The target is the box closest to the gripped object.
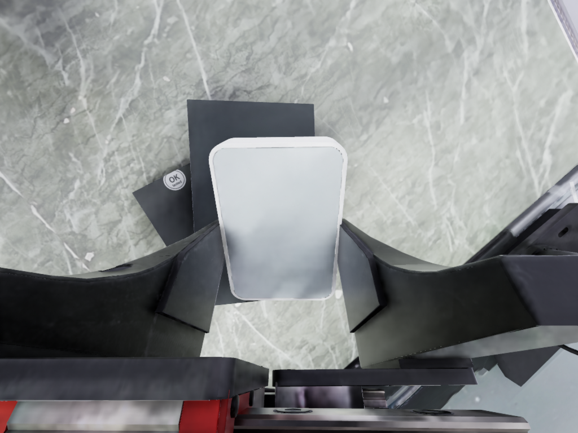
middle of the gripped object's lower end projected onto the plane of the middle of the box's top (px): (276, 215)
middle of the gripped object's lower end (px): (282, 217)
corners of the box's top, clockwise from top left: (185, 98), (314, 103), (320, 295), (198, 308)

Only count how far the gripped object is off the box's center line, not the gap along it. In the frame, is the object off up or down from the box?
down

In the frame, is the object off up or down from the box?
down
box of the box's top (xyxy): [185, 98, 320, 308]

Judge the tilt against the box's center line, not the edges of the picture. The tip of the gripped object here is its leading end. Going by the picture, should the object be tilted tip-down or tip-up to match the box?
tip-down

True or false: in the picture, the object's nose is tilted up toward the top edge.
True
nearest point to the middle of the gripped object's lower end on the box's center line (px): (259, 202)

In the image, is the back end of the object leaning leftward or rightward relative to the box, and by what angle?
Leftward, 10°

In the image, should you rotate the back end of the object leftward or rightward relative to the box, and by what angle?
Rightward, 10°
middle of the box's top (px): (257, 203)
